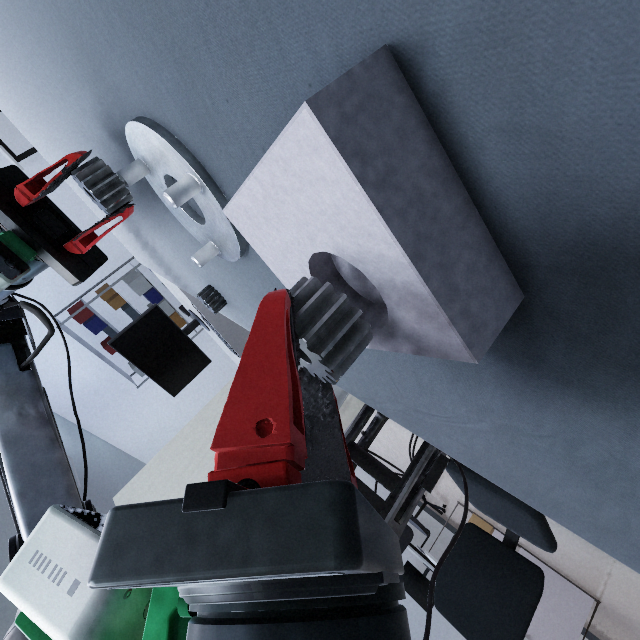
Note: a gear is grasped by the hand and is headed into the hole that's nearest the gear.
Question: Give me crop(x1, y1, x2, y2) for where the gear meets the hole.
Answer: crop(240, 190, 400, 350)
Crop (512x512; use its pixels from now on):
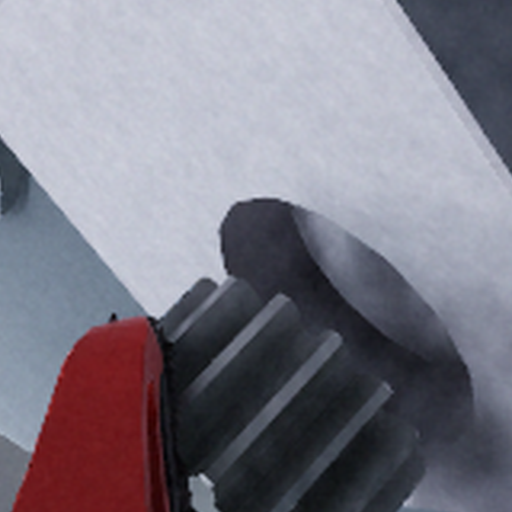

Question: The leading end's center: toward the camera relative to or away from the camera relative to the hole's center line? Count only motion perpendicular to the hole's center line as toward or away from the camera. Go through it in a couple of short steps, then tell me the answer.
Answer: Leading end at (304, 387), hole at (340, 328)
Gap along the axis ≈ 8.3 mm
Pushed straight in, it lands at (341, 348)
Its miss has a component of 13.9 px away from the camera
Scale that way ≈ 3.02 px/mm
Offset = 13.9 / 3.02 = 4.6 mm
=> away

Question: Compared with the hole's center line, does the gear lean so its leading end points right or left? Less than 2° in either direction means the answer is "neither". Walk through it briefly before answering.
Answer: Leading end at (304, 387)
20 mm back along its center line: (212, 489)
If it were straight, that would be at (210, 487)
The difference has a component of 2.7 px right
At about 7.39 px/mm, that's 2.7 / 7.39 = 0.4 mm
Its back end leans asin(0.4 / 20) = 1° that way, so its leading end points left
=> neither

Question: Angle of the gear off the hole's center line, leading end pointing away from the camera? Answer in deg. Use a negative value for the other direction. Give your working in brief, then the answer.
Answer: If it were straight, the gear would be seen about 68° from end-on
It's seen about 68° from end-on
Its back end leans 68 - 68 = 0°
=> 0
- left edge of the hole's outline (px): (222, 216)
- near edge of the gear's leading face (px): (349, 342)
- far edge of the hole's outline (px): (298, 374)
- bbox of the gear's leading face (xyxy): [192, 273, 426, 491]
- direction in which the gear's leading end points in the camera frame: [0.64, -0.70, 0.32]
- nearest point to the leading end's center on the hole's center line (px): (302, 368)
